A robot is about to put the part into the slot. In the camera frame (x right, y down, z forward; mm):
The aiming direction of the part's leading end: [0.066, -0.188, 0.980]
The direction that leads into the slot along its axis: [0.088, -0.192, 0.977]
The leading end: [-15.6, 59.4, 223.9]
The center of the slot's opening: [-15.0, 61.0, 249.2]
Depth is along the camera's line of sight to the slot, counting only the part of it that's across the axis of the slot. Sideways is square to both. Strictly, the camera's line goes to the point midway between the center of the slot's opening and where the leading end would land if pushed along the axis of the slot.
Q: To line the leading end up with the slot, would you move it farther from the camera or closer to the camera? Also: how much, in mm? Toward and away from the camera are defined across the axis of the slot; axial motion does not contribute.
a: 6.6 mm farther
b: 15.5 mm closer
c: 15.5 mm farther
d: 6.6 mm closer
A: a
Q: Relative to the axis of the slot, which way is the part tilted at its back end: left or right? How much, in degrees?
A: right, 1.1°
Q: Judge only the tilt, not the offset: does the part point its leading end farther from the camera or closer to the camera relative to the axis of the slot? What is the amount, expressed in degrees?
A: farther, 0.6°
